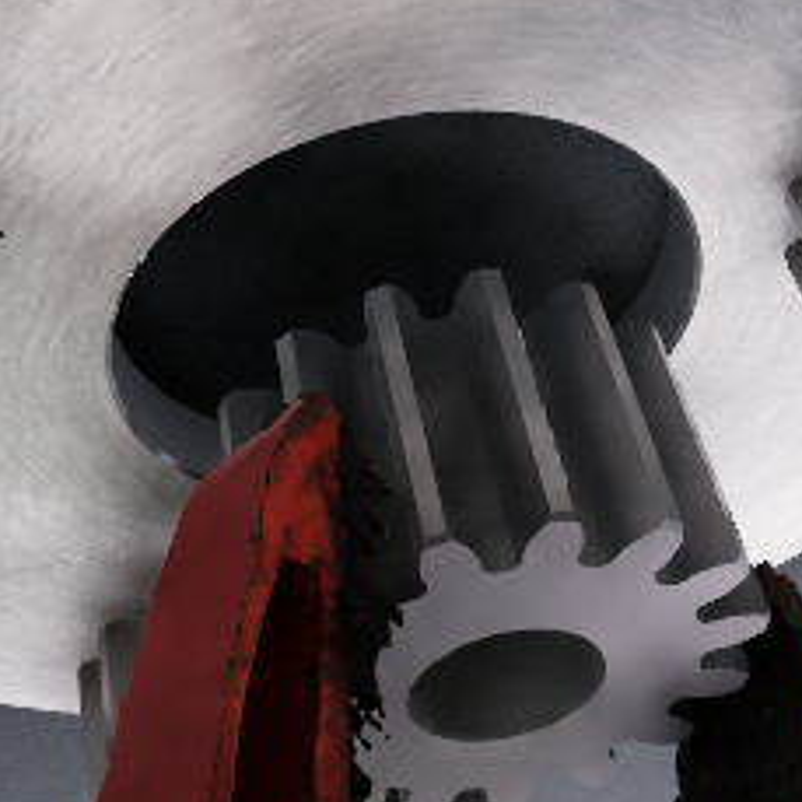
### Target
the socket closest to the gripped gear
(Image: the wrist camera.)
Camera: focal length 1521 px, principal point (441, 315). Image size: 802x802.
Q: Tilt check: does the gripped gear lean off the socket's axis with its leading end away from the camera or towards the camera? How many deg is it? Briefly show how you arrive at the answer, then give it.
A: If it were straight, the gripped gear would be seen about 56° from end-on
It's seen about 51° from end-on
Its back end leans 56 - 51 = 5° towards the camera, so its leading end points away from the camera
So: away, 5°
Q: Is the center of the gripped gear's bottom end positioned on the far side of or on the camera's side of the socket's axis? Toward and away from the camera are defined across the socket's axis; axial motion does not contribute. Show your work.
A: Leading end at (446, 440), socket at (412, 337)
Gap along the axis ≈ 4.4 mm
Pushed straight in, it lands at (435, 401)
Its miss has a component of 68.5 px away from the camera
Scale that way ≈ 6.78 px/mm
Offset = 68.5 / 6.78 = 10.1 mm
So: far side
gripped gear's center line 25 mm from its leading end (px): (506, 684)
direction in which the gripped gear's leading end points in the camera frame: [-0.19, -0.70, 0.69]
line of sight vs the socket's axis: 52°
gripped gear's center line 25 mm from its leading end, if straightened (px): (513, 696)
